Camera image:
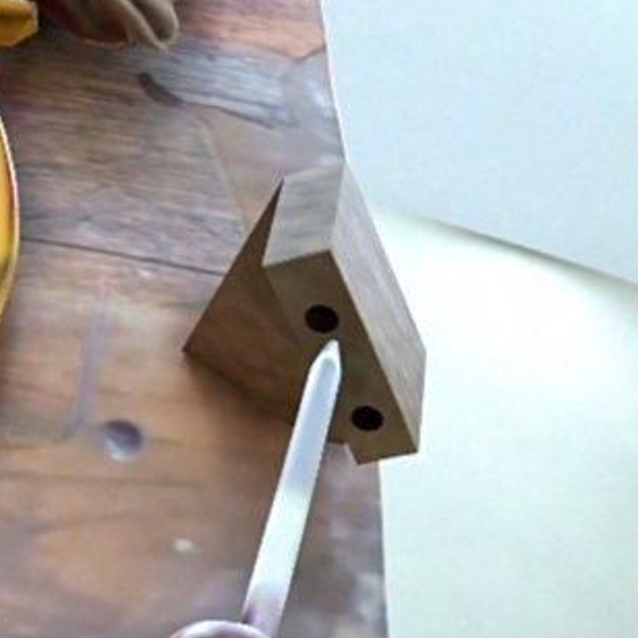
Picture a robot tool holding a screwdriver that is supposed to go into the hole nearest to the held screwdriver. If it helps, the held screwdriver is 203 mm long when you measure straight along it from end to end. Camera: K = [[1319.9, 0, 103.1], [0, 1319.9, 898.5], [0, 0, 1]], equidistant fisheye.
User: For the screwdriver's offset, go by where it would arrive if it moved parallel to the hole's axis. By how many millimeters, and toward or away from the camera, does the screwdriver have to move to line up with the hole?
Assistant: 2.4 mm toward the camera.

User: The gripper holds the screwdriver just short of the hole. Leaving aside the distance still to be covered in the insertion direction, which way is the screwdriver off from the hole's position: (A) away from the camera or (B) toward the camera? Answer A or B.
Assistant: A

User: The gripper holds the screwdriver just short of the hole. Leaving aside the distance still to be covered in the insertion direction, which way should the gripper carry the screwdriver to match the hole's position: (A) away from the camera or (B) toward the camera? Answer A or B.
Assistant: B

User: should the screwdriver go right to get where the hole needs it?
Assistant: no

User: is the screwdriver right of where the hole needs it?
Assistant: yes

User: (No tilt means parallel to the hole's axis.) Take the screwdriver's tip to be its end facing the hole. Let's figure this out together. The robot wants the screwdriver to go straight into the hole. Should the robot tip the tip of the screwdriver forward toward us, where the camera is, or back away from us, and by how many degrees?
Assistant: Forward toward us, 7 degrees.

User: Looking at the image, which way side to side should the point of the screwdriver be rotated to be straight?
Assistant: Left

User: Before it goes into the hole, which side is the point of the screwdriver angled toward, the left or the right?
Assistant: It's angled toward the right.
